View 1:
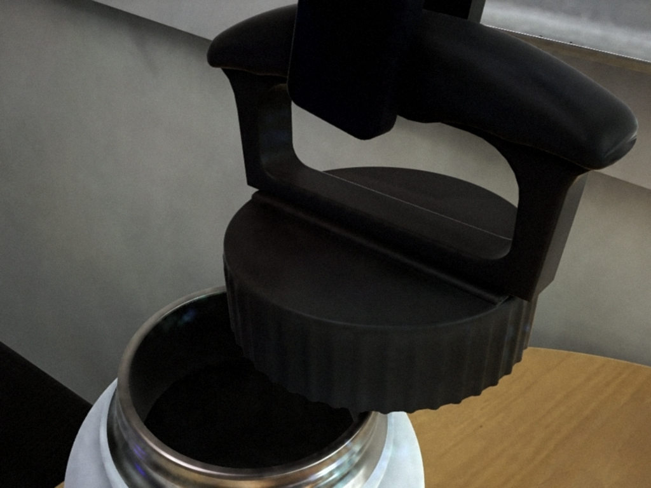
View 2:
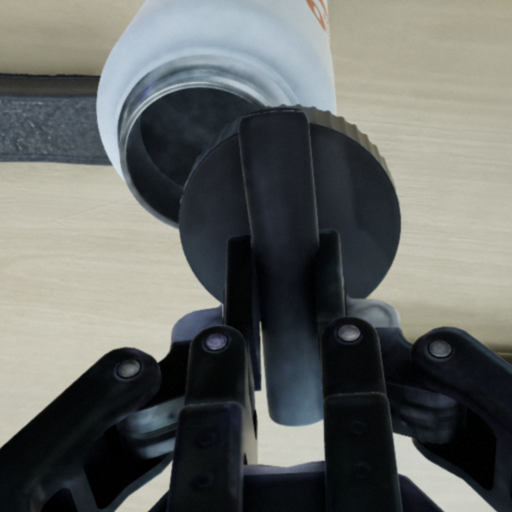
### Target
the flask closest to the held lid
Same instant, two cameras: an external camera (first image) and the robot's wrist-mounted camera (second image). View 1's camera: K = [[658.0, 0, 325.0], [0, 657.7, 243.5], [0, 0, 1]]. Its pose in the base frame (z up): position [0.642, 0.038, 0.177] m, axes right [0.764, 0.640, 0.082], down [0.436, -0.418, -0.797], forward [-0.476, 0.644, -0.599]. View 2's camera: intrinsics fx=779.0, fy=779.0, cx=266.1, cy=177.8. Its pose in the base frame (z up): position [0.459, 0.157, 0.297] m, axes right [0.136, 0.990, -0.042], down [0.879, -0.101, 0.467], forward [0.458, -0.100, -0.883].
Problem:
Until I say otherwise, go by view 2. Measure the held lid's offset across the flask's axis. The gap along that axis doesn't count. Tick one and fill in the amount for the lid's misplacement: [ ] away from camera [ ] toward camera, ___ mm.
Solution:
Away from camera, 6.6 mm
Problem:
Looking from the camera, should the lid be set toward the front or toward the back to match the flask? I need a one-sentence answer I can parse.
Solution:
It should be set toward the front.
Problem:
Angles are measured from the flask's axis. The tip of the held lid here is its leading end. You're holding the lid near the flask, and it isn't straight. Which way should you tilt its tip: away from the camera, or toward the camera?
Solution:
toward
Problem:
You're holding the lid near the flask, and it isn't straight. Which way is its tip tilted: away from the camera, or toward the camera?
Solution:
away
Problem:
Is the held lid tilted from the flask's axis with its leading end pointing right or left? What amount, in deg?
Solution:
right, 1°
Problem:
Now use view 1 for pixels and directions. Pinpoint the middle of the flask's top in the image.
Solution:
(250, 364)
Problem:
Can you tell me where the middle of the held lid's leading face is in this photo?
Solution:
(378, 307)
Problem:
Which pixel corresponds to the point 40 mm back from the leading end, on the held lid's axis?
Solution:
(385, 146)
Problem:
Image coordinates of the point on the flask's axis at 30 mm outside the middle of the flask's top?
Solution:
(253, 259)
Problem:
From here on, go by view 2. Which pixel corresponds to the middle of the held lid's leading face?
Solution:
(290, 204)
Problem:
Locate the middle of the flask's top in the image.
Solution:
(204, 161)
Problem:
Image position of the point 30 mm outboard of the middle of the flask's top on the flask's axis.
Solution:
(193, 206)
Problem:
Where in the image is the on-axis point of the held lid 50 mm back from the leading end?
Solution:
(288, 273)
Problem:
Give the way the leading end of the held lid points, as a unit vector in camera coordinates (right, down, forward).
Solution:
[0.04, -0.34, 0.94]
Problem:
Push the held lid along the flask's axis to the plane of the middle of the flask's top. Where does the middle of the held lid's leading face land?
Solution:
(290, 191)
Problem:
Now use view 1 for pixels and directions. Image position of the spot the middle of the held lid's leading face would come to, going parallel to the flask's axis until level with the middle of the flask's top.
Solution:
(373, 334)
